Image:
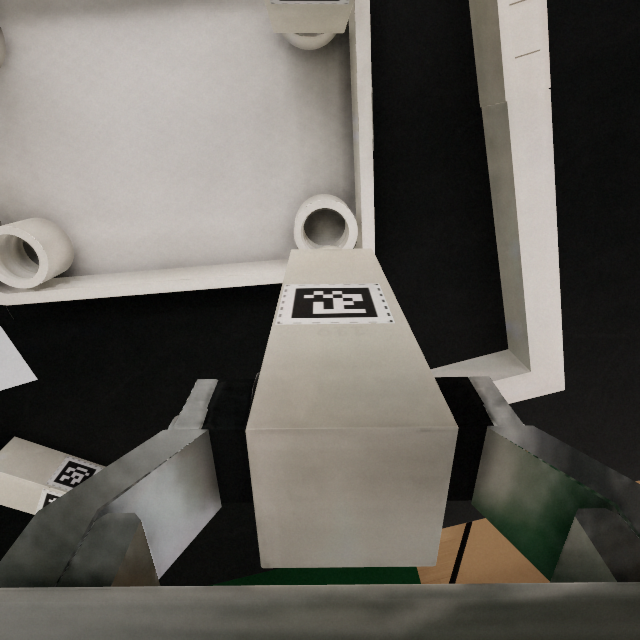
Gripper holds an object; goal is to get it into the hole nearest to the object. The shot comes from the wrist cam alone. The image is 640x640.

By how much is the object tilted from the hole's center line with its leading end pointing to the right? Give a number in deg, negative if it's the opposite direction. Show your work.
Leading end at (329, 267)
50 mm back along its center line: (333, 312)
If it were straight, that would be at (337, 310)
The difference has a component of 4.0 px to the left
At about 3.05 px/mm, that's 4.0 / 3.05 = 1.3 mm
Its back end leans asin(1.3 / 50) = 1° that way, so its leading end points to the right
Final answer: +1
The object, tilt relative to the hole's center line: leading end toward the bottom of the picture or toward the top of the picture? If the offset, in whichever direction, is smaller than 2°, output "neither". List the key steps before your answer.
Leading end at (329, 267)
50 mm back along its center line: (333, 312)
If it were straight, that would be at (337, 310)
The difference has a component of 2.3 px toward the bottom of the picture
At about 2.83 px/mm, that's 2.3 / 2.83 = 0.8 mm
Its back end leans asin(0.8 / 50) = 1° that way, so its leading end points toward the top of the picture
Final answer: neither
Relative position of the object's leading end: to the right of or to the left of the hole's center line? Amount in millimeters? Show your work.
Leading end at (329, 267), hole at (324, 232)
Gap along the axis ≈ 32.7 mm
Pushed straight in, it lands at (326, 249)
Its miss has a component of 1.8 px to the right
Scale that way ≈ 1.95 px/mm
Offset = 1.8 / 1.95 = 0.9 mm
Final answer: Right, 0.9 mm
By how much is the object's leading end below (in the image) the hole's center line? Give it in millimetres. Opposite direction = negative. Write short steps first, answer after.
Leading end at (329, 267), hole at (324, 232)
Gap along the axis ≈ 32.7 mm
Pushed straight in, it lands at (326, 249)
Its miss has a component of 17.2 px toward the bottom of the picture
Scale that way ≈ 1.94 px/mm
Offset = 17.2 / 1.94 = 8.9 mm
Final answer: +8.9
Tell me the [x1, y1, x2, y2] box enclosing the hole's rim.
[300, 208, 348, 256]
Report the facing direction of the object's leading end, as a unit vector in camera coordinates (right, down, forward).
[0.00, -0.41, 0.91]
